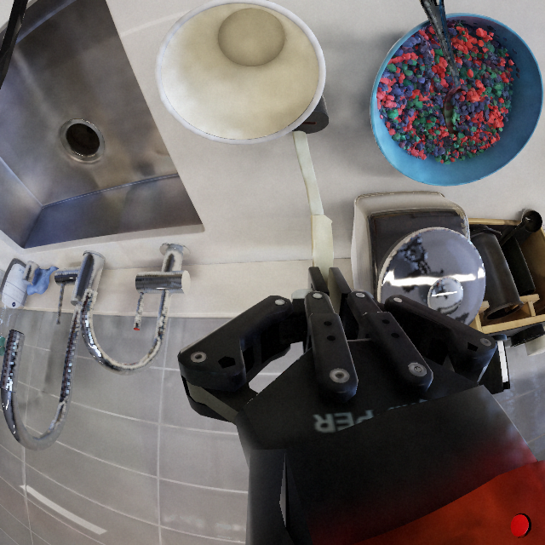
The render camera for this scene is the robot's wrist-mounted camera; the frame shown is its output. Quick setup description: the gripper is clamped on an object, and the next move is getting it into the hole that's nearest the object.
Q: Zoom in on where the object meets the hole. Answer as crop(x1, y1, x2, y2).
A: crop(250, 90, 350, 190)
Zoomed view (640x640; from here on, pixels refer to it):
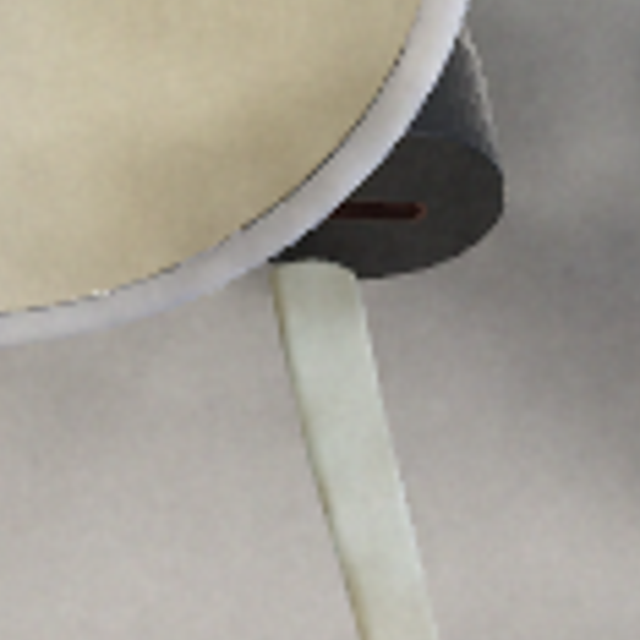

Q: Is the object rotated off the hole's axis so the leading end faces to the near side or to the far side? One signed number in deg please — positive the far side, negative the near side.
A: 11.8

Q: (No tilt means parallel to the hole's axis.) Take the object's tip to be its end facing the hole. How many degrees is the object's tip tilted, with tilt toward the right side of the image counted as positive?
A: -1.6°

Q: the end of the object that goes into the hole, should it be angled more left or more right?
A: right

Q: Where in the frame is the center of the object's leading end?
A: [309, 264]

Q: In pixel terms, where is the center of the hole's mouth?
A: [372, 210]

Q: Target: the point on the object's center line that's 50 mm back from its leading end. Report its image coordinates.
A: [359, 559]

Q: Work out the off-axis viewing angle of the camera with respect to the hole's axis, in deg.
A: 55.8°

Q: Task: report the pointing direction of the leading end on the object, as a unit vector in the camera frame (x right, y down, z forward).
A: [-0.07, -0.96, 0.26]

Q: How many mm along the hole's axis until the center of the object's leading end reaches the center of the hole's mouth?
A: 5 mm

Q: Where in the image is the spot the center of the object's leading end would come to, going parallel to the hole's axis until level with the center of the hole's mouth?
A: [304, 233]

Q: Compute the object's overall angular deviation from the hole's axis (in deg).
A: 11.9°
